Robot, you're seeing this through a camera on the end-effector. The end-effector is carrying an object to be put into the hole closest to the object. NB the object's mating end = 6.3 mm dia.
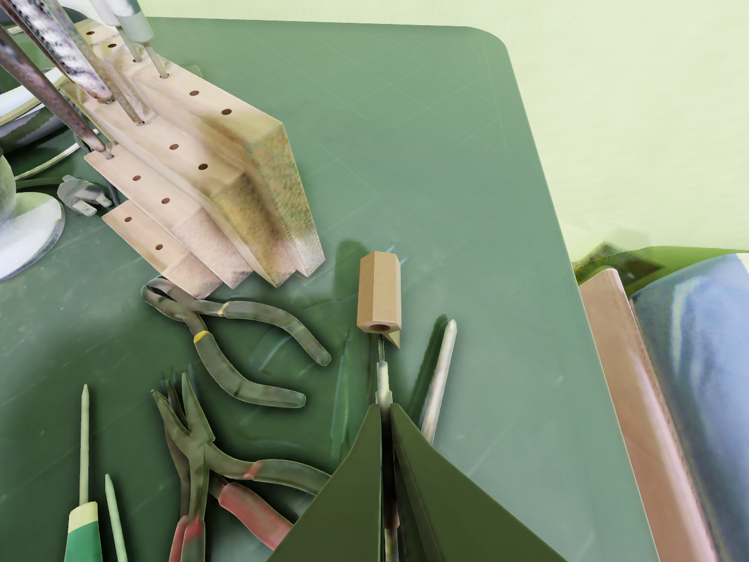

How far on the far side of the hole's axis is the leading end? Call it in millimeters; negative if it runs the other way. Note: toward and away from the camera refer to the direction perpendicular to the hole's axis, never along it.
+7.7
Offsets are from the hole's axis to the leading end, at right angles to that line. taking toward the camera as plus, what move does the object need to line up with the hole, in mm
+7.7 mm
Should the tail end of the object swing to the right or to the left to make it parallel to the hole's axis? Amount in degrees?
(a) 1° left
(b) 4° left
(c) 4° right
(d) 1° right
b
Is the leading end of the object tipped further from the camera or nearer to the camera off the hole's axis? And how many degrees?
Further, 2°
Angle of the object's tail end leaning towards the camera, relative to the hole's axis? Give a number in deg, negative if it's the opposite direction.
+2
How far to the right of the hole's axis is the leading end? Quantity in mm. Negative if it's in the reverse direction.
+0.5
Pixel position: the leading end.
(380, 334)
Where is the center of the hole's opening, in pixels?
(379, 327)
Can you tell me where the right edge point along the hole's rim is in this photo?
(390, 328)
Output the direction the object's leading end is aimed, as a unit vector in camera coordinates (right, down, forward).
[-0.04, -0.88, 0.48]
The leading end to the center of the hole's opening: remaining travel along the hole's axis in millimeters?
0.4 mm
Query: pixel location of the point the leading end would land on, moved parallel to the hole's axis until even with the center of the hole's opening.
(380, 333)
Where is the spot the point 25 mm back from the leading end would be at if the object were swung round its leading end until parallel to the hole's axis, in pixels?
(379, 397)
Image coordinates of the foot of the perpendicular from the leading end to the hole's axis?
(379, 328)
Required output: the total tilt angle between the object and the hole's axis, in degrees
4°
